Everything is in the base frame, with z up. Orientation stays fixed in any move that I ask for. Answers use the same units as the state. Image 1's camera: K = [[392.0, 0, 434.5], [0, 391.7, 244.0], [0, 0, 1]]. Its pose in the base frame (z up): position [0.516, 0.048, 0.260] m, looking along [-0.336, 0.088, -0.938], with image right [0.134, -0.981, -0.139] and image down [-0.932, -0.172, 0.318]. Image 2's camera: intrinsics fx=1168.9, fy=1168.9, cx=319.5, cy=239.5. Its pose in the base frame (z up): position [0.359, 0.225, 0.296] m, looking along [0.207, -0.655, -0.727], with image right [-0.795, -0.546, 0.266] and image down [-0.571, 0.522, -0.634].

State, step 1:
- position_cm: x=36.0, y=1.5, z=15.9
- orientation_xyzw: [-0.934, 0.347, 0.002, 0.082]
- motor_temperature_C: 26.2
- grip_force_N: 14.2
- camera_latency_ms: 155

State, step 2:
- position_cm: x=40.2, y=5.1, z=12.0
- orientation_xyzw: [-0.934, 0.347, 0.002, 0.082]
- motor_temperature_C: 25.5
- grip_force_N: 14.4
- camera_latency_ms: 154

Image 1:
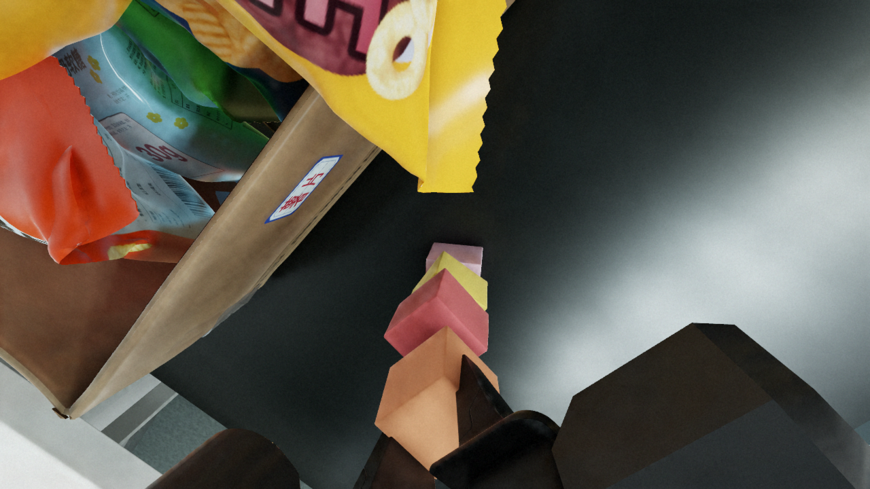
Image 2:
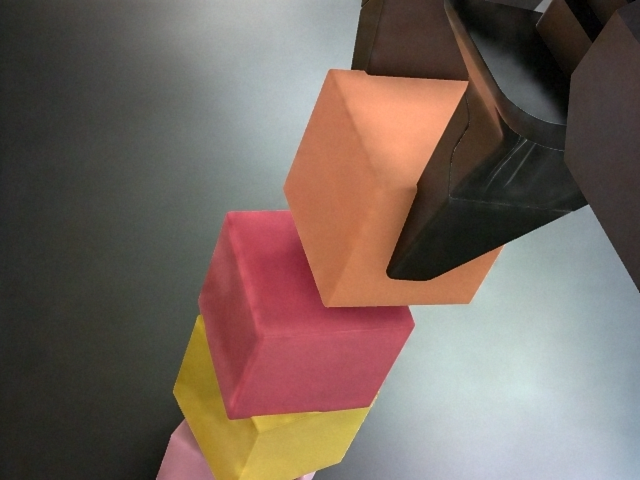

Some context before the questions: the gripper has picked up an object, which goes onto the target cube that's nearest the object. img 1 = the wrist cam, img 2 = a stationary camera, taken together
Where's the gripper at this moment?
x=40.2, y=5.1, z=12.0
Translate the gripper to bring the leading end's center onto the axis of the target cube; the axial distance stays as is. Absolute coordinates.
x=41.0, y=5.7, z=12.0
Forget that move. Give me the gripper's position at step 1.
x=36.0, y=1.5, z=15.9
